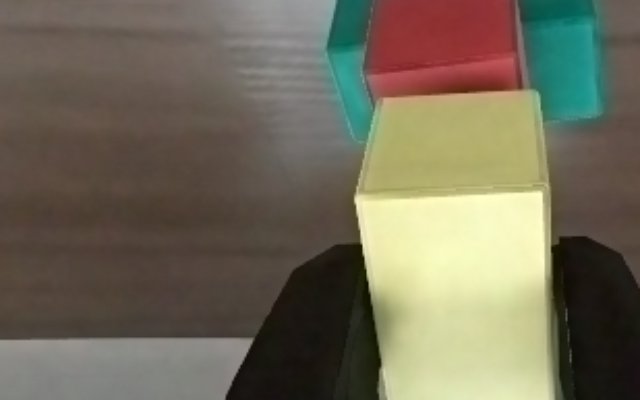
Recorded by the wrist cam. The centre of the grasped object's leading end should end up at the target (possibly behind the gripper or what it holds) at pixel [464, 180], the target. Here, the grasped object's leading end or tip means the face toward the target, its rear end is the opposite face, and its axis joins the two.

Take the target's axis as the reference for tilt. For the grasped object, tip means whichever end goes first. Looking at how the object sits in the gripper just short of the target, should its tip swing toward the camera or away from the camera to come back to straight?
Its tip should swing 10° toward the camera.

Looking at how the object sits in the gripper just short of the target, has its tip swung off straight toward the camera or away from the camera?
Its tip has swung 10° away from the camera.

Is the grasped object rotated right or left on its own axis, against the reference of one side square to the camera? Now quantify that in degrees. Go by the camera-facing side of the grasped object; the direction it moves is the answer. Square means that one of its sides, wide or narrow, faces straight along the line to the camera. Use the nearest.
left, 4°

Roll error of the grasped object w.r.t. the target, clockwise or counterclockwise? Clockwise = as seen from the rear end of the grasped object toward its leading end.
clockwise

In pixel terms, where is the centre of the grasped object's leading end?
(467, 231)

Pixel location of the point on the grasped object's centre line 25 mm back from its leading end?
(467, 329)

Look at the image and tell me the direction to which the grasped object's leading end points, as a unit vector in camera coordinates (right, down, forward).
[-0.01, -0.50, 0.87]

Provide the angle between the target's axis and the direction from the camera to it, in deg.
46°

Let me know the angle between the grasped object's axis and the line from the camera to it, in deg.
39°

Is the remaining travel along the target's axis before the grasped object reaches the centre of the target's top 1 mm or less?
no

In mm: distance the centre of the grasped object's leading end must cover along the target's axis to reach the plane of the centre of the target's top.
14 mm

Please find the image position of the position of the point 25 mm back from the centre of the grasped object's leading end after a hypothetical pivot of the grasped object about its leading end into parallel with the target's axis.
(467, 346)

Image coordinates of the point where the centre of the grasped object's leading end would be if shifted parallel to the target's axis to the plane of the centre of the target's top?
(468, 180)

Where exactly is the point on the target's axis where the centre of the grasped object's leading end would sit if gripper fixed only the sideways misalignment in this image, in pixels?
(464, 231)
